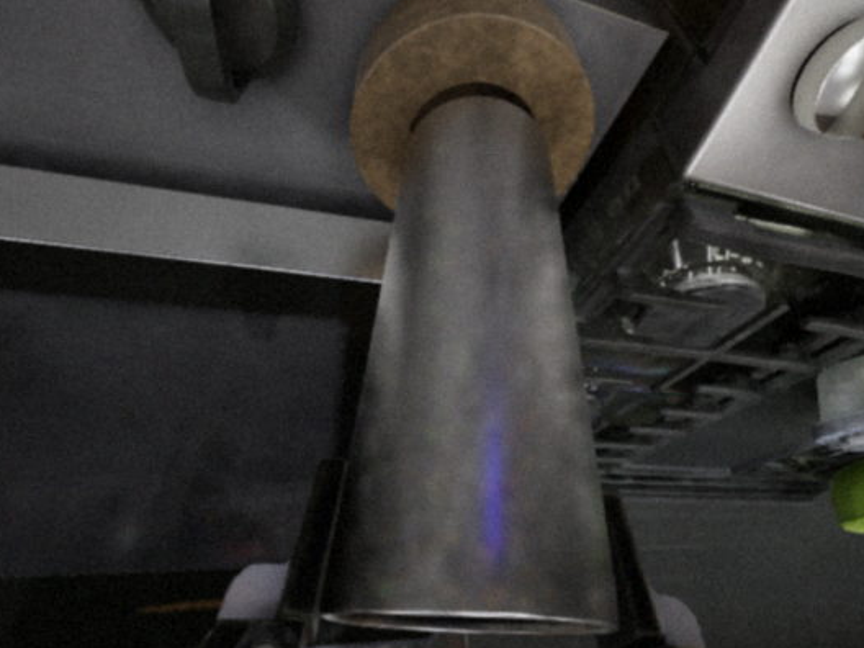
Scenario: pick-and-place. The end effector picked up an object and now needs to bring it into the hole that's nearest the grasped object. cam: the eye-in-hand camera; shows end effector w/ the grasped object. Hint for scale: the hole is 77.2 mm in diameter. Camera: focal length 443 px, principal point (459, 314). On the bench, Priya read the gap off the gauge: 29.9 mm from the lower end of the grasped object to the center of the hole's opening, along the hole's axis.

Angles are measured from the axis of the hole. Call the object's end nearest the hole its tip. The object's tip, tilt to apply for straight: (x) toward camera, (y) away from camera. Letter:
x
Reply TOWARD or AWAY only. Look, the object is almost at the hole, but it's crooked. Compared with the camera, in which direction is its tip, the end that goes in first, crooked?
AWAY
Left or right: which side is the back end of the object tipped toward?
Left
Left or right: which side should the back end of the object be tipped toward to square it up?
Right
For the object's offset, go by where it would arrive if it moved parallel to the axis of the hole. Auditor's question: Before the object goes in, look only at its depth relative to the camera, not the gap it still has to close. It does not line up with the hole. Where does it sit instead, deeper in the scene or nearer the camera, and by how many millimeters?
Nearer the camera, 10.2 mm
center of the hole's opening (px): (472, 148)
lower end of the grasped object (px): (476, 166)
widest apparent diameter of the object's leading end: 143 px
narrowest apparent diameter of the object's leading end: 126 px
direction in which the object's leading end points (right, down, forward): [0.04, -0.79, 0.61]
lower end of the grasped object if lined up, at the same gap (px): (476, 181)
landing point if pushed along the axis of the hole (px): (472, 132)
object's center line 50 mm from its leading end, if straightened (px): (485, 234)
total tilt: 6°
